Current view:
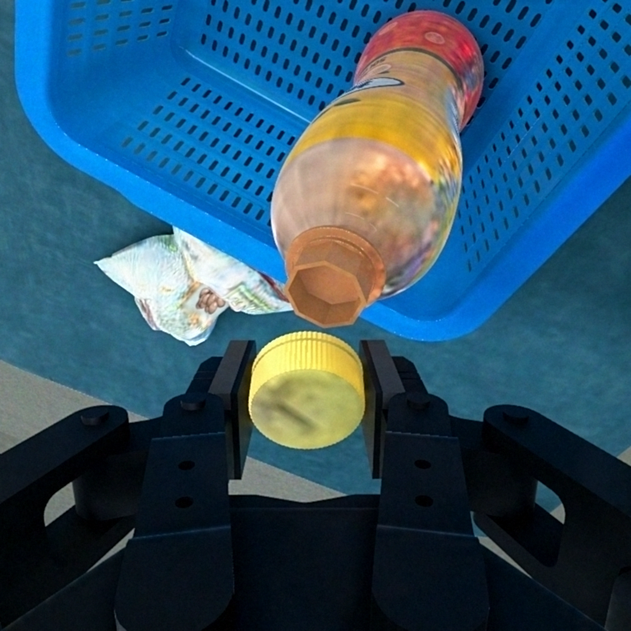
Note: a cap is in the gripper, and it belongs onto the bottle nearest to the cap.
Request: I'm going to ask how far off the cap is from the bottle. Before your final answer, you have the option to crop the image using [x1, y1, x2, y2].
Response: [180, 200, 430, 450]
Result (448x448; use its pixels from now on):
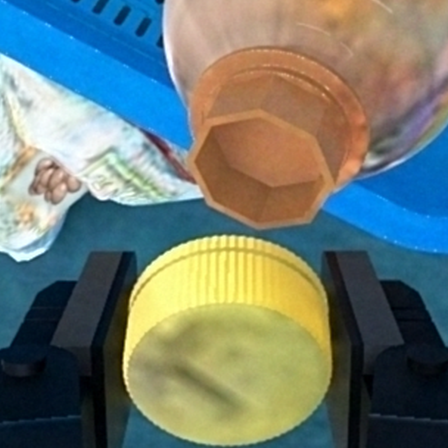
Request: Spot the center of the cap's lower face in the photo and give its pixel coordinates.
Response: (228,314)
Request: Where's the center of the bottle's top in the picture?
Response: (258,172)
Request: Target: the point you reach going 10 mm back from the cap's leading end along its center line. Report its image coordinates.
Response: (228,360)
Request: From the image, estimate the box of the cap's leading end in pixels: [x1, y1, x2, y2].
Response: [129, 235, 328, 384]
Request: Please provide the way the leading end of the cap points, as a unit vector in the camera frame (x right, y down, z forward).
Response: [-0.01, -0.58, 0.82]
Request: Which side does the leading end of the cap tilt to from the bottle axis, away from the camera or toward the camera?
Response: away
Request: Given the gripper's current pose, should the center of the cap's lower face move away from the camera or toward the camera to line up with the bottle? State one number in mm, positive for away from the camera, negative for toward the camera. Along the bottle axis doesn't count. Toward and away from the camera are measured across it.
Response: -9.6
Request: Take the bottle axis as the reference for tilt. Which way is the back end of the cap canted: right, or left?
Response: It's canted right.
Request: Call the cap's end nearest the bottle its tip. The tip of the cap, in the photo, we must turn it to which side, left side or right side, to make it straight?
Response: right
